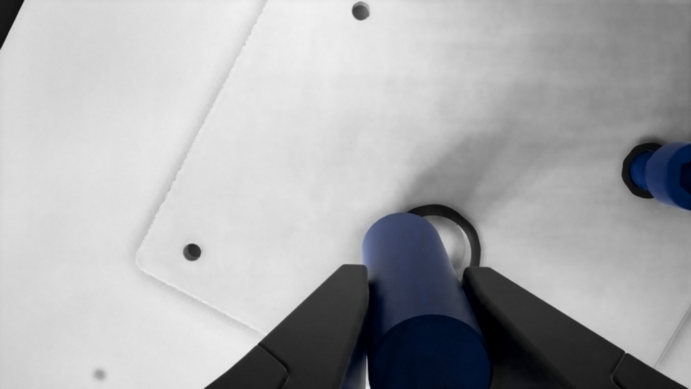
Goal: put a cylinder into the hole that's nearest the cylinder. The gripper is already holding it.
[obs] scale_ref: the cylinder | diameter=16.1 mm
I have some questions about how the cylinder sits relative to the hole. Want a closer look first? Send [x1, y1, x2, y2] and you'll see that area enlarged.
[260, 119, 530, 389]
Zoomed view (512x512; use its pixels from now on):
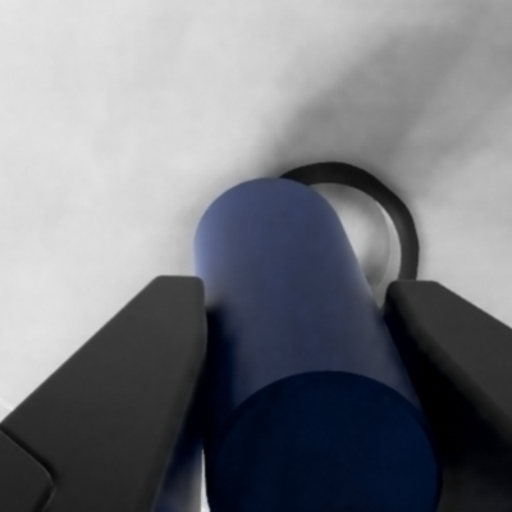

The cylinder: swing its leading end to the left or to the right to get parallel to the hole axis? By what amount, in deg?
1 degree left

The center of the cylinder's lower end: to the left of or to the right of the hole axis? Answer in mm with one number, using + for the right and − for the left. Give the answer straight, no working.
-7

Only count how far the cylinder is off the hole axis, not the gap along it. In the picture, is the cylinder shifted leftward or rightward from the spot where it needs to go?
It's shifted leftward.

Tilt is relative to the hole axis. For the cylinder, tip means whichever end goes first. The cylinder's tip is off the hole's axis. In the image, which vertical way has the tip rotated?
Up

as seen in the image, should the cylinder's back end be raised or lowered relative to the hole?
it should be raised.

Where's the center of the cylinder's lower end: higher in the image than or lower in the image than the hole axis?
higher

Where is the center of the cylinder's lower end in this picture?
(269, 250)

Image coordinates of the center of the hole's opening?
(326, 258)

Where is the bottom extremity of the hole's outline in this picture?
(325, 333)

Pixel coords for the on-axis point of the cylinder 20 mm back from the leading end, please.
(286, 321)

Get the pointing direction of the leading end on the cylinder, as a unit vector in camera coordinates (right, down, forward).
[0.01, -0.24, 0.97]

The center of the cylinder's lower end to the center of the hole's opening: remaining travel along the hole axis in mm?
Unclear when looking along the axis: probably 6 to 22 mm. A side view would help.

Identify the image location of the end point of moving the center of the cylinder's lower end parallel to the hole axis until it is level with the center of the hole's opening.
(262, 235)
